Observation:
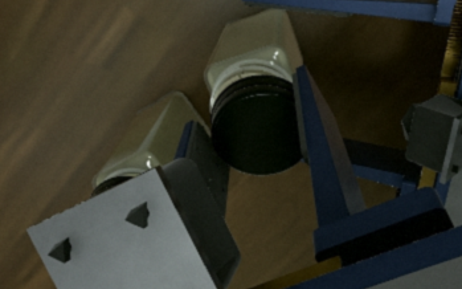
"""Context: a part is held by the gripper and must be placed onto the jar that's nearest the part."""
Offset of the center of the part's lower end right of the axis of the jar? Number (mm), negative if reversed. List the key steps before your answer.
Leading end at (261, 118), jar at (253, 112)
Gap along the axis ≈ 5.2 mm
Pushed straight on, it lands at (262, 113)
Its miss has a component of 9.1 px right
Scale that way ≈ 2.39 px/mm
Offset = 9.1 / 2.39 = 3.8 mm
Answer: 3.8
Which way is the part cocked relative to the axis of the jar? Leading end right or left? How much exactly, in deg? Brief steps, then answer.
Leading end at (261, 118)
10 mm back along its center line: (262, 133)
If it were straight, that would be at (260, 130)
The difference has a component of 2.4 px right
At about 2.57 px/mm, that's 2.4 / 2.57 = 0.9 mm
Its back end leans asin(0.9 / 10) = 5° that way, so its leading end points left
Answer: 5 degrees left
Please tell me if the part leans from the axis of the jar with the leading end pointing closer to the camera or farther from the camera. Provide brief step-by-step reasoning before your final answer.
If it were straight, the part would be seen about 26° from end-on
It's seen about 33° from end-on
Its back end leans 33 - 26 = 7° farther from the camera, so its leading end points closer to the camera
Answer: Closer
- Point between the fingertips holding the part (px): (259, 121)
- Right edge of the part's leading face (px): (311, 122)
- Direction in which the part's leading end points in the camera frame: [0.00, -0.52, 0.85]
